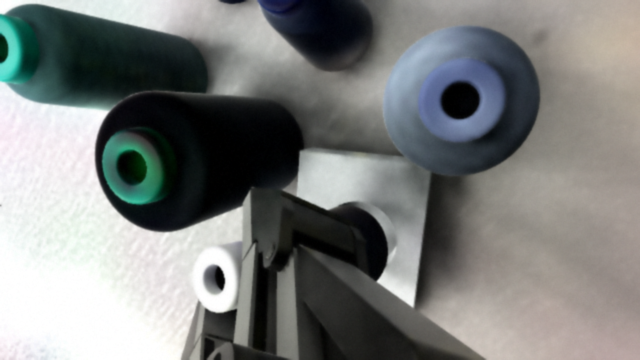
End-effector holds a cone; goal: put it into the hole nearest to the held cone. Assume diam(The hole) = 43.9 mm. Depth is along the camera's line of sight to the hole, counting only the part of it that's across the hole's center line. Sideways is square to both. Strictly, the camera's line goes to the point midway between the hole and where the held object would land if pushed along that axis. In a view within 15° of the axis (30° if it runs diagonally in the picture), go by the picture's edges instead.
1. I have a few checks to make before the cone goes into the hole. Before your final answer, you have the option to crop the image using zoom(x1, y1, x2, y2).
zoom(150, 60, 450, 360)
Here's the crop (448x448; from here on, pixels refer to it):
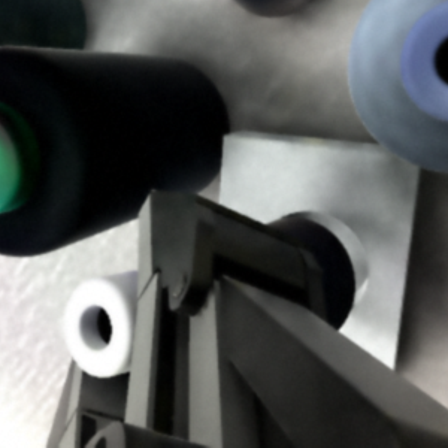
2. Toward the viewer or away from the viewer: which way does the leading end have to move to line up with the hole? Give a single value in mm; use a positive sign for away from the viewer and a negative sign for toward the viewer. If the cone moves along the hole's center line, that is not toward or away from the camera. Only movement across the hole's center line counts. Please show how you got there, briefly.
Leading end at (297, 280), hole at (309, 267)
Gap along the axis ≈ 24.2 mm
Pushed straight in, it lands at (310, 259)
Its miss has a component of 7.2 px toward the viewer
Scale that way ≈ 2.48 px/mm
Offset = 7.2 / 2.48 = 2.9 mm
=> 2.9
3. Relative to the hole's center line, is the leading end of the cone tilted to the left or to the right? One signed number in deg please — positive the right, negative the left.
19
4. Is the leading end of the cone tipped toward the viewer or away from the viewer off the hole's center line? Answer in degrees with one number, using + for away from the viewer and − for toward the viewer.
2
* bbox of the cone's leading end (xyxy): [245, 217, 357, 343]
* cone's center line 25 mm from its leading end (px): (260, 289)
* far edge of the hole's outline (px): (282, 312)
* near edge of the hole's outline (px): (338, 220)
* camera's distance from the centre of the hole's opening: 21.7 cm
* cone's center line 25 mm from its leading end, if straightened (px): (281, 307)
